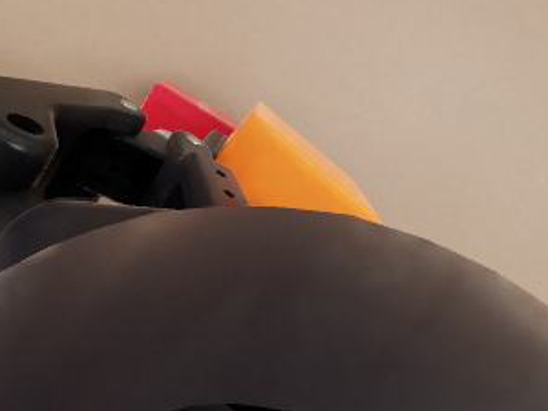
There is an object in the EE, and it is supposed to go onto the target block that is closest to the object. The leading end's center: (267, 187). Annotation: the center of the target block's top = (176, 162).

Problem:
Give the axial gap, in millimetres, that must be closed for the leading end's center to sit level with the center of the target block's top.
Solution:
Can't tell exactly from nearly end-on: about 0 to 15 mm. A side view would settle it.
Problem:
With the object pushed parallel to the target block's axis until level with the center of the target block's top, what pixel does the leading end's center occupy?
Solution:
(264, 181)
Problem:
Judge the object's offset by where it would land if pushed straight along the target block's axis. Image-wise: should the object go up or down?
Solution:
Up
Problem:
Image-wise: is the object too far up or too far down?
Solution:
Too far down
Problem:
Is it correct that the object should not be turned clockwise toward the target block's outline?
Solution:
Yes
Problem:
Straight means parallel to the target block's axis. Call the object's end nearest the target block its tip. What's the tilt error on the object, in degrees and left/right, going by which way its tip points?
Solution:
9° right
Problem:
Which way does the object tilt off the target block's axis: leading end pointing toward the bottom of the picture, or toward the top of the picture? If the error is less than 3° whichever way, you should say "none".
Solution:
none
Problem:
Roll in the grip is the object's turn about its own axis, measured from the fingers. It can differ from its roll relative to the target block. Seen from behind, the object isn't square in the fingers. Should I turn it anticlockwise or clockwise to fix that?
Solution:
anticlockwise
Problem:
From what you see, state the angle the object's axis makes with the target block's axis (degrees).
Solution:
9
